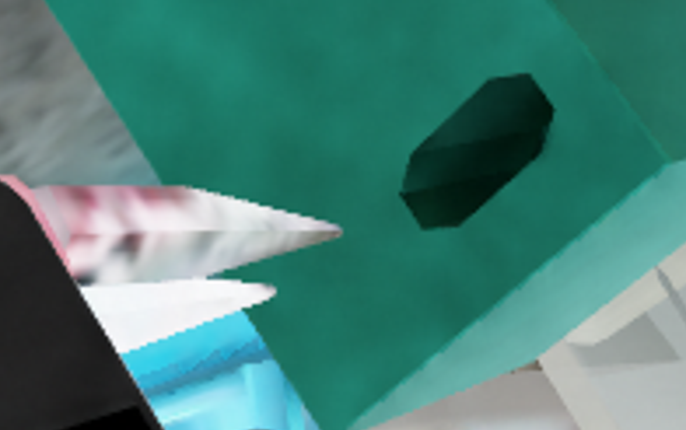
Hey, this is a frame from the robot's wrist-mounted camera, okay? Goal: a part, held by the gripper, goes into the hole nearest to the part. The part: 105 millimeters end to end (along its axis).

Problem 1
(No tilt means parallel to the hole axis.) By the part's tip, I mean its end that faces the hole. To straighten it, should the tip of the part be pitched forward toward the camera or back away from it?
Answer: The tip should be pitched back away from the camera.
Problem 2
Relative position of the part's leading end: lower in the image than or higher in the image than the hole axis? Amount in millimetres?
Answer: lower, 7.1 mm
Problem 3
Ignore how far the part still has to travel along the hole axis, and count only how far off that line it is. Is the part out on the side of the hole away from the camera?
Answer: Yes
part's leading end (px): [305, 261]
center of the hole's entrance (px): [474, 153]
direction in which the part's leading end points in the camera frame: [0.67, -0.05, 0.74]
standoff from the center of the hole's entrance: 26.3 mm
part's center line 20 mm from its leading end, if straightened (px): [174, 295]
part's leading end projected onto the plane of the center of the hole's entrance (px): [443, 225]
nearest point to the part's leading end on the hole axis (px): [335, 181]
